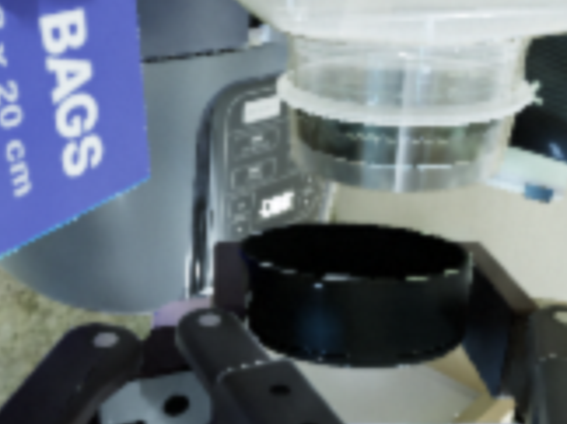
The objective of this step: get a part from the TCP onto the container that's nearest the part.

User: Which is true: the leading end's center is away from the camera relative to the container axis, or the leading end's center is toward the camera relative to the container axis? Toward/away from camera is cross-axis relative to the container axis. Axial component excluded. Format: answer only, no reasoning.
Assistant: Toward

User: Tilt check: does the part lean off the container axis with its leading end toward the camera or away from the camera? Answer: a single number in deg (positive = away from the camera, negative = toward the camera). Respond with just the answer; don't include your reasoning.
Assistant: 12

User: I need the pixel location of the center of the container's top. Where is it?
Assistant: (394, 154)

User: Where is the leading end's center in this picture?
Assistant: (352, 247)

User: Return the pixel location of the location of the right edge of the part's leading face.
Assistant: (472, 254)

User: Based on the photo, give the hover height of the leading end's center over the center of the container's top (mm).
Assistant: 20 mm
